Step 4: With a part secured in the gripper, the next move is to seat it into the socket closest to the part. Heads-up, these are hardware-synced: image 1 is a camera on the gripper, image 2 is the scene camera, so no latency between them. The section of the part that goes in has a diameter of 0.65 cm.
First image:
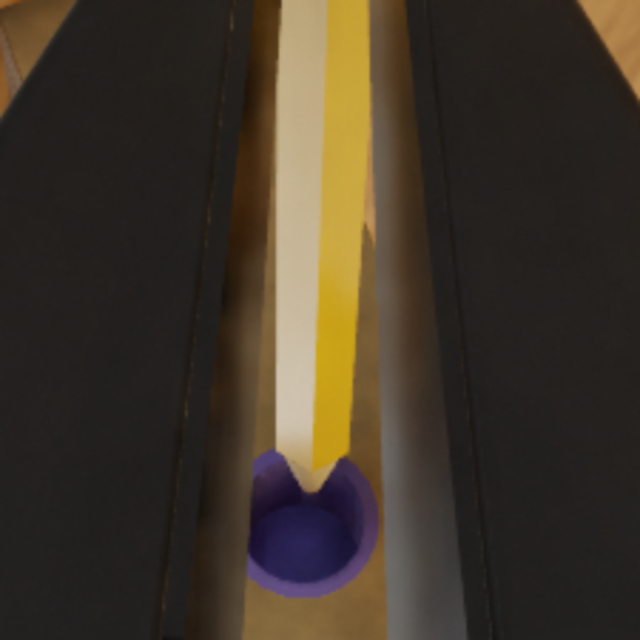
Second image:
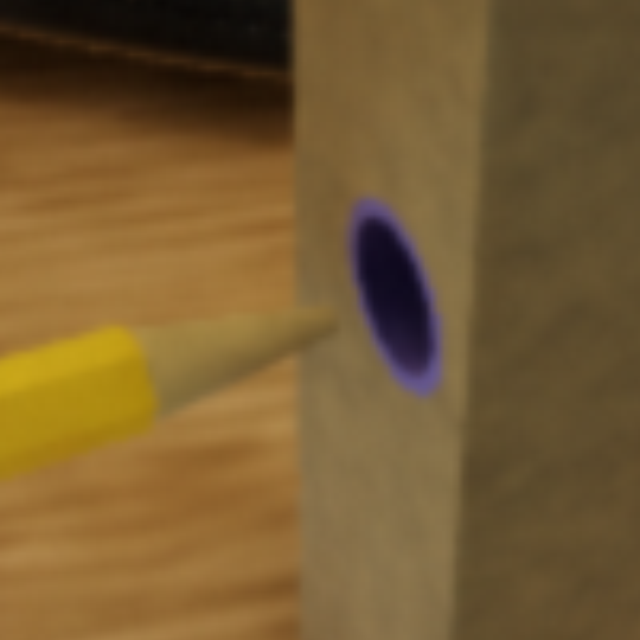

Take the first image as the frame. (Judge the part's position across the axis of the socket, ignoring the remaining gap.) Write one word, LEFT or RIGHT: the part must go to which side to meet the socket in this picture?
LEFT

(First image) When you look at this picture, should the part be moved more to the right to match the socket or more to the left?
left

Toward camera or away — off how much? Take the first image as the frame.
2.3 mm away from the camera.

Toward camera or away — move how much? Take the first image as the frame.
2.3 mm toward the camera.

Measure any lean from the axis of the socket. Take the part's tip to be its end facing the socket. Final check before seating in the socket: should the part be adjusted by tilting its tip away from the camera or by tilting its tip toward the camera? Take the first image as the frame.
It should be adjusted by tilting its tip 1.6° toward the camera.

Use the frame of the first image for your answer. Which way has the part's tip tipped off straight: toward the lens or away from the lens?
Away from the lens, by 1.6°.
